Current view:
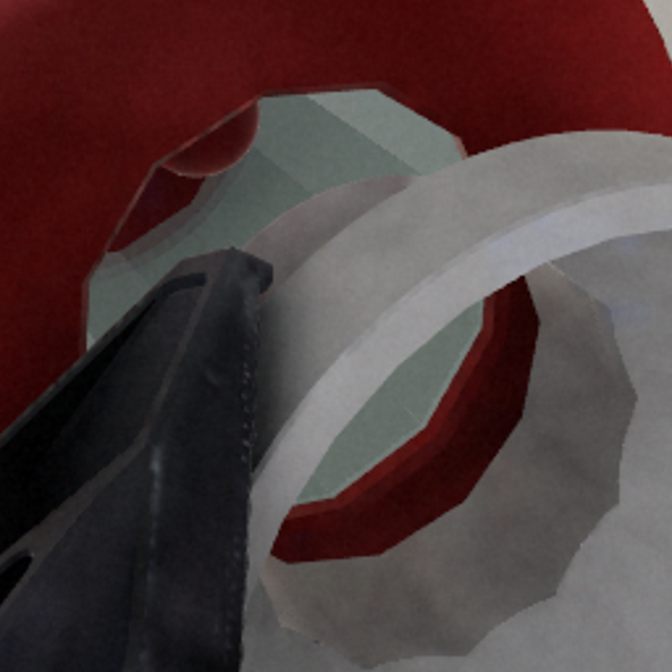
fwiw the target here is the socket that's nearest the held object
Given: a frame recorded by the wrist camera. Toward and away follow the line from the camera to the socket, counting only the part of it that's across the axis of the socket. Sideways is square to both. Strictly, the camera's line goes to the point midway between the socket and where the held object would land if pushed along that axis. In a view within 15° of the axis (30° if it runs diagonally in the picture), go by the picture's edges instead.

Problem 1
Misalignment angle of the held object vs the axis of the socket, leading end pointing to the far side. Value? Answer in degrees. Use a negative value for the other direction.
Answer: 1.1
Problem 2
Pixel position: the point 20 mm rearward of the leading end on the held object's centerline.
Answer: (478,489)
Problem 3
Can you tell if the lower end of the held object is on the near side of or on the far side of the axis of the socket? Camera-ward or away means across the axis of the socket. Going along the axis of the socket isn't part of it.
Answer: far side
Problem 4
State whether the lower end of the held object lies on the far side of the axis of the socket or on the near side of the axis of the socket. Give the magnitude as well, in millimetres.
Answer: far side, 4 mm
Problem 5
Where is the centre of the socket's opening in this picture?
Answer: (308,316)
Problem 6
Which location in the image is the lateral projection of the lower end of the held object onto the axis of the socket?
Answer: (344,351)
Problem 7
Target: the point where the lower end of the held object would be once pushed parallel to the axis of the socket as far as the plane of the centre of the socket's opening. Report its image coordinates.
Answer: (330,341)
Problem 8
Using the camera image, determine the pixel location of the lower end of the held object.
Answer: (366,376)
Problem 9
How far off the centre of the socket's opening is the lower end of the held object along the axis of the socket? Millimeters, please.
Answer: 8 mm
